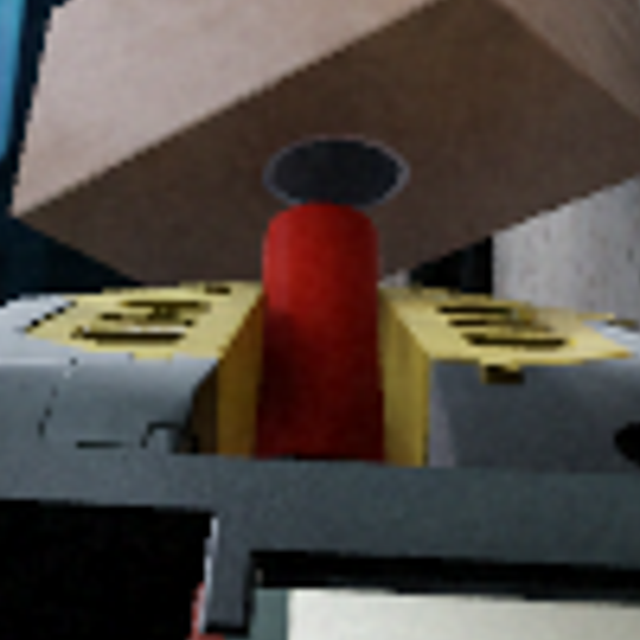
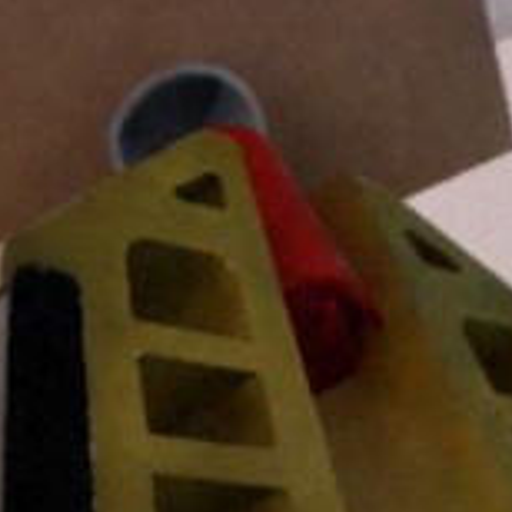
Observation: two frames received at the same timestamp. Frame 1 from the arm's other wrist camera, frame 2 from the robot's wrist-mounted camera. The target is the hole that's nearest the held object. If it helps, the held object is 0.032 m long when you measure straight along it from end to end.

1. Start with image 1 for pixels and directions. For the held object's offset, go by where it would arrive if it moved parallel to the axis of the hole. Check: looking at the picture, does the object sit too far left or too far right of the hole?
Too far left
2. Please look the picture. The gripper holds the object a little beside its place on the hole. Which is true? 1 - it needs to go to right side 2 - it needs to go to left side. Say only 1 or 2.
1
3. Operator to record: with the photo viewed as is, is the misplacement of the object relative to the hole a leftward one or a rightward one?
Leftward
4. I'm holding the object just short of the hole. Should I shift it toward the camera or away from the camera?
I should shift it away from the camera.
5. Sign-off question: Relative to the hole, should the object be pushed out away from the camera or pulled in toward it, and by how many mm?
Out away from the camera, 1 mm
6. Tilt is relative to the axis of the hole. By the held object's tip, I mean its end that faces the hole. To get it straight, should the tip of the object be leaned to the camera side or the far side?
Lean it 5° to the camera side.
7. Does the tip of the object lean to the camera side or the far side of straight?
It leans to the far side, by 5°.
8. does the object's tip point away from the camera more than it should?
yes
